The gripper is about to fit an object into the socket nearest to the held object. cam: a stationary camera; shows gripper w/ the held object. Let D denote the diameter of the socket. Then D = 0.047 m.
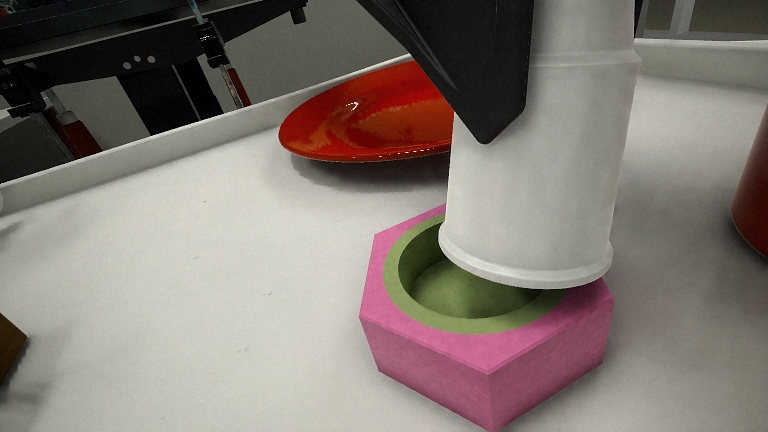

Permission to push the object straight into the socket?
Not yet. Swing the object's upper end 7 degrees to the left and 12 degrees nearer to the camera, pivoting on its lower end. Move the object 14.1 mm to the left and 3.2 mm further from the camera. Then guide it straight in.
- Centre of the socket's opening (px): (470, 259)
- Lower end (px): (519, 243)
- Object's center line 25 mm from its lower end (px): (529, 157)
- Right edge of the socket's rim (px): (551, 257)
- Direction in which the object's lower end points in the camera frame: [0.04, 0.91, 0.40]
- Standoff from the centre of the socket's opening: 8.5 mm
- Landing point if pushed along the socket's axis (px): (519, 265)
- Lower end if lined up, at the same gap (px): (468, 238)
